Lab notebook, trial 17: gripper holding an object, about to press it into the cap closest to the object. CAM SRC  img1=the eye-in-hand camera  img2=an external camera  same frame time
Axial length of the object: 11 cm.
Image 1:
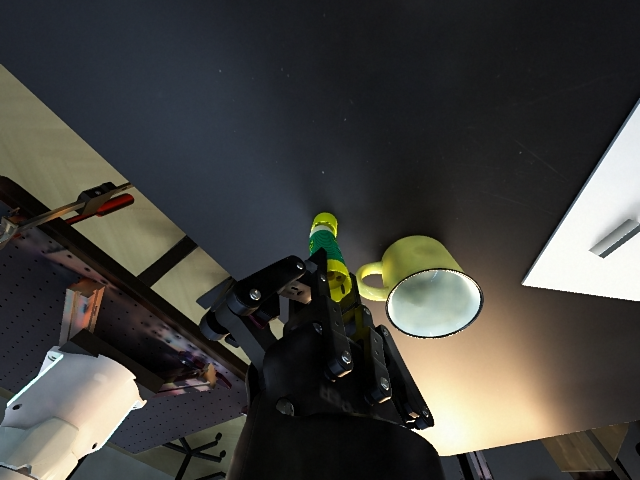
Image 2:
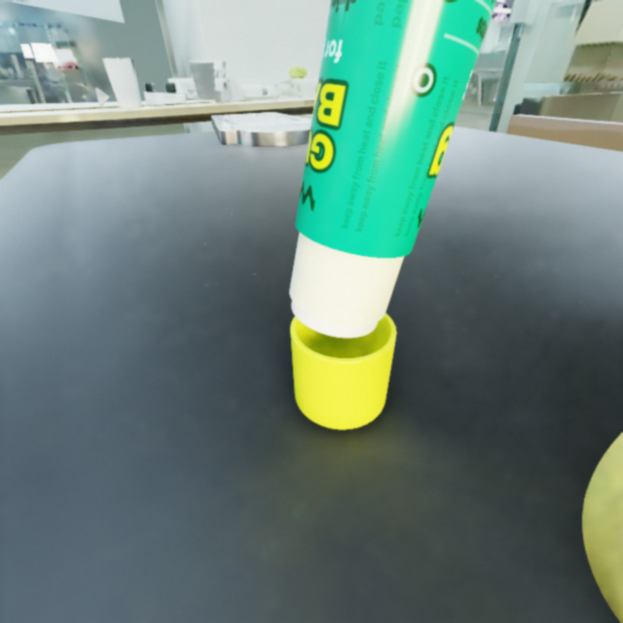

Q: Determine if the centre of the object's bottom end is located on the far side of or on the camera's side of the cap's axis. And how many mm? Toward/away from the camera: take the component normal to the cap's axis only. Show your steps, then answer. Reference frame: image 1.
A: Image 1: leading end at (321, 234), cap at (323, 232)
Image 2: leading end at (334, 313), cap at (343, 326)
Let g be the gap along the axis, d the offset away from image 1's camera, and s the offset to the right in image 1
s ≈ -2.5 mm
In image 1 it looks 2.9 mm out along the axis: 0.45 g + 0.89 d + 0.01 s = 2.9
In image 2 it looks 3.5 mm out along the axis: 0.8 g - 0.58 d - 0.17 s = 3.5
Solving: g = 4.6 mm, d = 1.0 mm
So: Far side, 1.0 mm

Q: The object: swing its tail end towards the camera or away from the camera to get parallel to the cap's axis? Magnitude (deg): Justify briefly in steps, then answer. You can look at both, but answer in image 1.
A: If it were straight, the object would be seen about 28° from end-on
It's seen about 21° from end-on
Its tail end leans 28 - 21 = 7° towards the camera, so its leading end points away from the camera
So: Away, 7°

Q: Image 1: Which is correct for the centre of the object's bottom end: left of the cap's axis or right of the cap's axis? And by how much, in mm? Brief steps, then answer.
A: Leading end at (321, 234), cap at (323, 232)
Gap along the axis ≈ 4.5 mm
Pushed straight in, it lands at (321, 233)
Its miss has a component of 2.1 px left
Scale that way ≈ 0.84 px/mm
Offset = 2.1 / 0.84 = 2.5 mm
So: Left, 2.5 mm

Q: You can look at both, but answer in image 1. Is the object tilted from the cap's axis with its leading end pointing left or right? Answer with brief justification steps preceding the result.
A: Leading end at (321, 234)
50 mm back along its center line: (325, 252)
If it were straight, that would be at (316, 257)
The difference has a component of 7.5 px right
At about 1.01 px/mm, that's 7.5 / 1.01 = 7.4 mm
Its tail end leans asin(7.4 / 50) = 9° that way, so its leading end points left
So: Left
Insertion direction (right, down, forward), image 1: [0.10, -0.47, 0.88]
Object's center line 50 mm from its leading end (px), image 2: (382, 115)
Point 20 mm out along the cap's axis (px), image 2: (345, 264)
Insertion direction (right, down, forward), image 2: [0.01, 0.82, 0.57]
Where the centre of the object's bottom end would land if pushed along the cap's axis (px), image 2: (333, 326)
